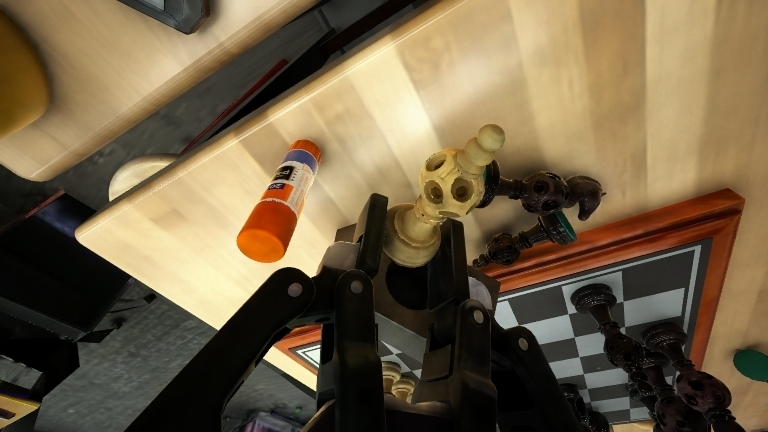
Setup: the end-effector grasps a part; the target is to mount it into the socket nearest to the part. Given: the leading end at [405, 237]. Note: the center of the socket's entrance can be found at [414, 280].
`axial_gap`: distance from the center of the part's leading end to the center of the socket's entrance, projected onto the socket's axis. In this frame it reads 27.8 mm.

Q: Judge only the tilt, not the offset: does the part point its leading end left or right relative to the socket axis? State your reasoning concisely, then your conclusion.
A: Leading end at [405, 237]
50 mm back along its center line: [462, 167]
If it were straight, that would be at [452, 160]
The difference has a component of 9.3 px right
At about 2.97 px/mm, that's 9.3 / 2.97 = 3.1 mm
Its tail end leans asin(3.1 / 50) = 4° that way, so its leading end points left
Answer: left

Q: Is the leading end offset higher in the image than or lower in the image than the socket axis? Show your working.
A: Leading end at [405, 237], socket at [414, 280]
Gap along the axis ≈ 27.8 mm
Pushed straight in, it lands at [389, 263]
Its miss has a component of 14.3 px toward the top of the picture
Scale that way ≈ 1.79 px/mm
Offset = 14.3 / 1.79 = 8.0 mm
Answer: higher

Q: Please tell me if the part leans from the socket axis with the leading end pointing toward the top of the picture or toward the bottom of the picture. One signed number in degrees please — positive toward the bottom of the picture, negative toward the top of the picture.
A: -2
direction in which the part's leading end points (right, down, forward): [-0.30, 0.50, 0.81]
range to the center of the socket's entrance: 16.0 cm
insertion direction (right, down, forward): [-0.24, 0.54, 0.80]
